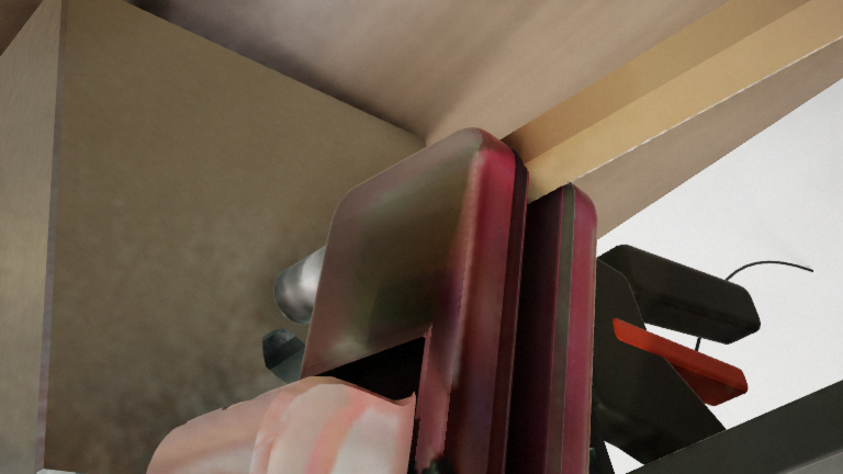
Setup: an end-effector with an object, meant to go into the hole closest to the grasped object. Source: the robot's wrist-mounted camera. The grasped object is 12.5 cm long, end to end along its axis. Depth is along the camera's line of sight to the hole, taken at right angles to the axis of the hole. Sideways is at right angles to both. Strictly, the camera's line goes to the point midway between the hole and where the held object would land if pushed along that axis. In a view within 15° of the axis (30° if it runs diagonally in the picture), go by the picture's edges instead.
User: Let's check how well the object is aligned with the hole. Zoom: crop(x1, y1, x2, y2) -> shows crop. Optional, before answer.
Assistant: crop(120, 220, 340, 440)
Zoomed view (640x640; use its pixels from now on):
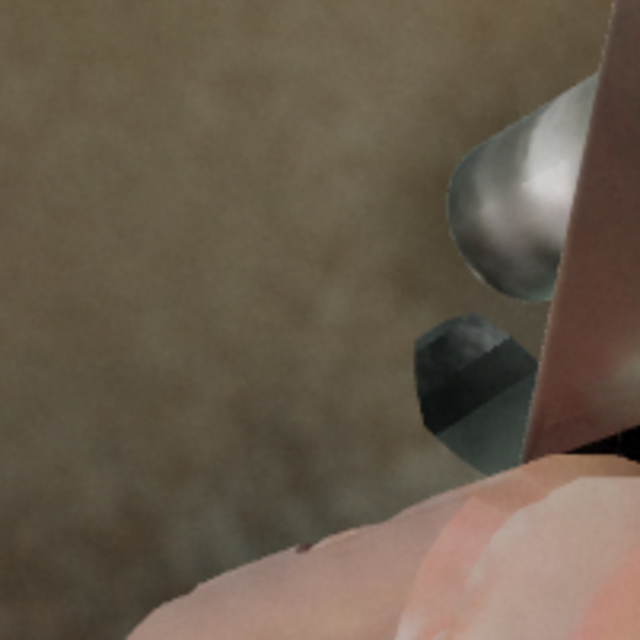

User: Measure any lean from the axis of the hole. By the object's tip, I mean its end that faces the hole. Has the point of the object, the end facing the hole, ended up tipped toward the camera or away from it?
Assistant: Away from it

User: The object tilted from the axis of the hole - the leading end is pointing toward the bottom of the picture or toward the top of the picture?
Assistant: Up

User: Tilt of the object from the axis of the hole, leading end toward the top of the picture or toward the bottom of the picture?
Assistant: Up

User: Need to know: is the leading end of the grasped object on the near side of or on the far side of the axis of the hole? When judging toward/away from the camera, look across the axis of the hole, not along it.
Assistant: Near side
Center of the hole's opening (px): (484, 395)
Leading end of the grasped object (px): (506, 227)
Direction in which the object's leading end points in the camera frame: [-0.68, 0.38, 0.63]
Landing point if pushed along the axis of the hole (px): (345, 341)
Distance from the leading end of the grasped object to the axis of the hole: 7 mm
